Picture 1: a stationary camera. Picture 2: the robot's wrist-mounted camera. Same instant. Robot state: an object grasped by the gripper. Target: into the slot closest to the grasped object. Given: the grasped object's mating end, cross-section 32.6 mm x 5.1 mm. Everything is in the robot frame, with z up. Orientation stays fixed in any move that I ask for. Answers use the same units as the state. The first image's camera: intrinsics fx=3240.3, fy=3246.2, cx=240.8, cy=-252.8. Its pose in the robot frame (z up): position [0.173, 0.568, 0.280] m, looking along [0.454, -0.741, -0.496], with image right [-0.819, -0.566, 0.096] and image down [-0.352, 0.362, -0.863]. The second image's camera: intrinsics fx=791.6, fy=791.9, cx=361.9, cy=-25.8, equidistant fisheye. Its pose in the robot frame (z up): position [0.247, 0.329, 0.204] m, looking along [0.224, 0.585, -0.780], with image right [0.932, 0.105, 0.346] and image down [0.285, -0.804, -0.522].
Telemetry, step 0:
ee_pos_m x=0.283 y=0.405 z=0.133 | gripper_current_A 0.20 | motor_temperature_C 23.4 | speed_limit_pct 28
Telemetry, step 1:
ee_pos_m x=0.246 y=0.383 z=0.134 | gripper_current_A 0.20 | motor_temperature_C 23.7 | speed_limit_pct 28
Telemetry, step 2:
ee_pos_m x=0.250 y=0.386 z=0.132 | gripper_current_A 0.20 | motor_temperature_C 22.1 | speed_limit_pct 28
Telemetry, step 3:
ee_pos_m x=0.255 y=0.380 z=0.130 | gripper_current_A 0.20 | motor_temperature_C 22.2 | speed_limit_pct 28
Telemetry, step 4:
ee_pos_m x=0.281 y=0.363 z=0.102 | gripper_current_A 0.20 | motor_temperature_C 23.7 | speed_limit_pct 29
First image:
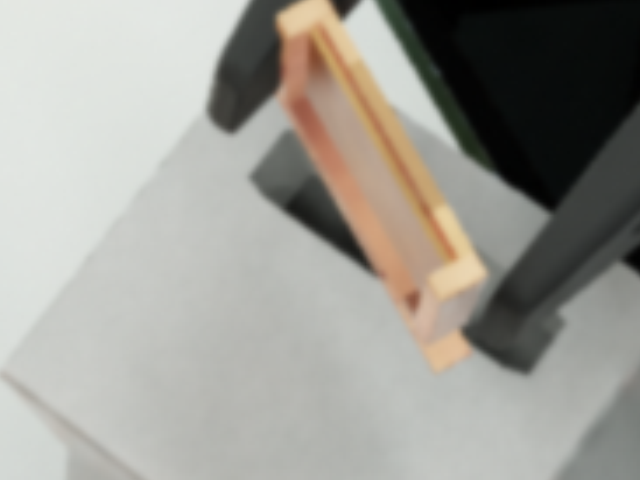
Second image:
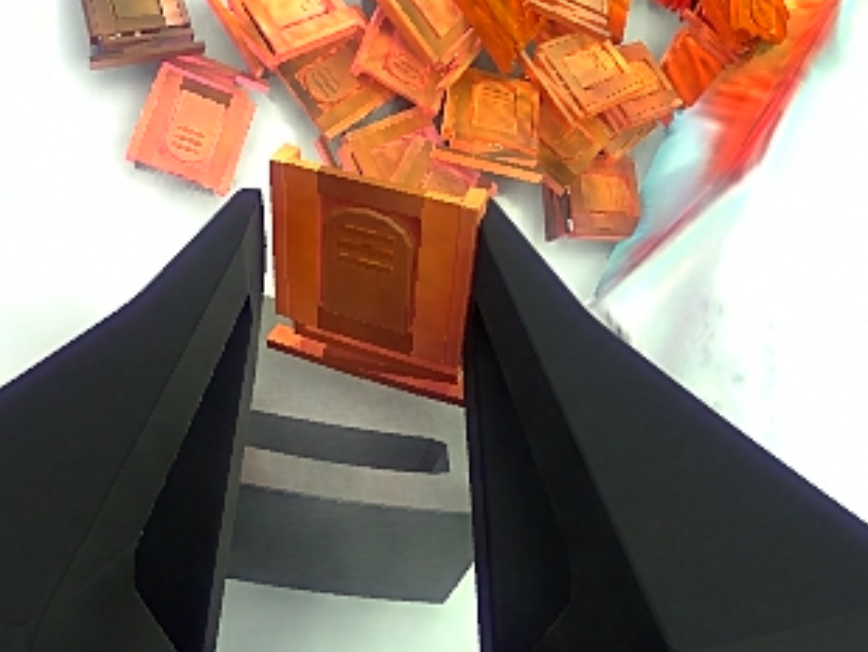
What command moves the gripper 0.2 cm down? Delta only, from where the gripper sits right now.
x=0.000 y=0.000 z=-0.002

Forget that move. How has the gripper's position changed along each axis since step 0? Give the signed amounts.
x=-0.002 y=-0.042 z=-0.031
